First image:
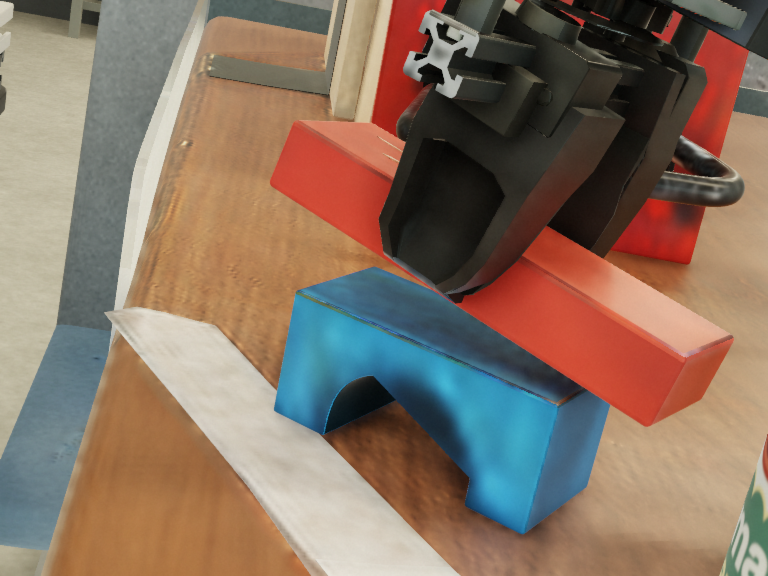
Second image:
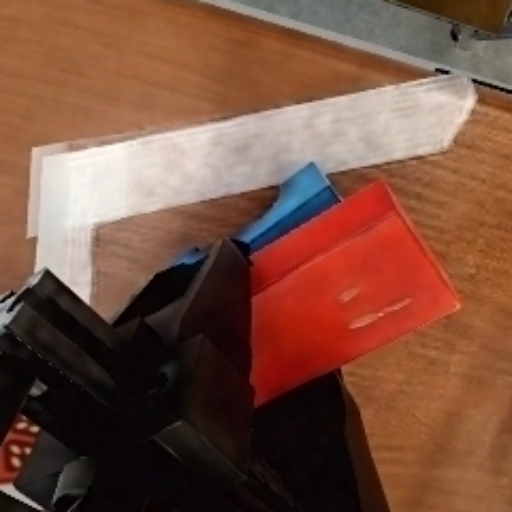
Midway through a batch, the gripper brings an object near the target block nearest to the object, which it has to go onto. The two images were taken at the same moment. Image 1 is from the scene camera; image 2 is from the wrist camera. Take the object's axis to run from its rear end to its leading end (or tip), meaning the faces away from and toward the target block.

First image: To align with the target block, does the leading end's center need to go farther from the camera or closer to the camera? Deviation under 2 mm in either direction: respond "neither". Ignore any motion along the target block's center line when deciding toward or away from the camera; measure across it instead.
farther

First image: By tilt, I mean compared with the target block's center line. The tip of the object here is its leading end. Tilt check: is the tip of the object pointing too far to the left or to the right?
left

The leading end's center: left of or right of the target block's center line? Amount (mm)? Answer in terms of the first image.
right, 2.2 mm

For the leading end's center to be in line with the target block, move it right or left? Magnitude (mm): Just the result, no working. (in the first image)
left, 2.2 mm

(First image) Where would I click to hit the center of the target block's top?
[457, 327]

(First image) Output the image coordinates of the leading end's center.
[477, 290]

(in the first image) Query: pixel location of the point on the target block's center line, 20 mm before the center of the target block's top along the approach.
[479, 232]

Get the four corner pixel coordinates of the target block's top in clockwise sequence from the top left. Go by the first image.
[292, 289], [374, 264], [624, 367], [559, 406]

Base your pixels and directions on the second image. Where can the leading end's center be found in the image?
[254, 311]

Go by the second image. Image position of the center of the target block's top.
[269, 289]

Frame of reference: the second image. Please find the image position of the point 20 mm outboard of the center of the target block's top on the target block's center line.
[275, 334]

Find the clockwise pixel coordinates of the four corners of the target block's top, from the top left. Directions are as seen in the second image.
[146, 315], [329, 182], [390, 265], [215, 386]

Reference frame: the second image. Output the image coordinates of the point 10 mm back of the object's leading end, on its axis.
[251, 342]

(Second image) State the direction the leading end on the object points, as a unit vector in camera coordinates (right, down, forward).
[0.00, -0.42, 0.91]

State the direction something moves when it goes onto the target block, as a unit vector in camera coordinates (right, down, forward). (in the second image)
[-0.08, -0.25, 0.96]

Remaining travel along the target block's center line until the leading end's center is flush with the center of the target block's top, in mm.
9.8 mm

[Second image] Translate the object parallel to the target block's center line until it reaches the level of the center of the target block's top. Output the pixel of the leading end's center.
[252, 290]

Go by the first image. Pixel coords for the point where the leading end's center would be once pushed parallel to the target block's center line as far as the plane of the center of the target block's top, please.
[466, 337]
